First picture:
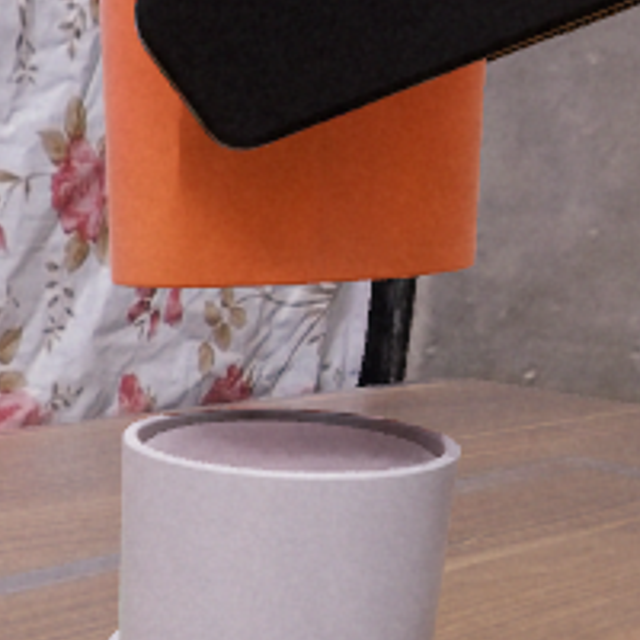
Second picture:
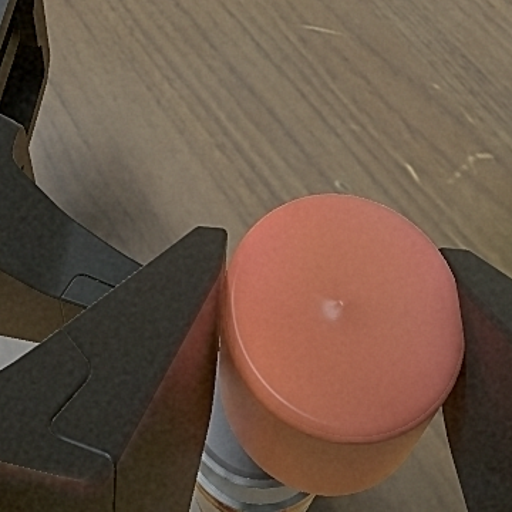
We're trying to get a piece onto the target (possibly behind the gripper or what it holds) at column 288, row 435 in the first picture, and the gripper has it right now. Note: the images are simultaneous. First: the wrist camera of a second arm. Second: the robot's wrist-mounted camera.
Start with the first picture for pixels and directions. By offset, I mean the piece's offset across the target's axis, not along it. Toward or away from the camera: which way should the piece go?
Toward the camera
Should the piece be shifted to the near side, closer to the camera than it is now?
Yes
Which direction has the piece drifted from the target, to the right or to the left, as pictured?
It has drifted to the left.
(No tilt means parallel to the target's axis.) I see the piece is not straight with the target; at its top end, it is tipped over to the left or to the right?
It is tipped to the left.
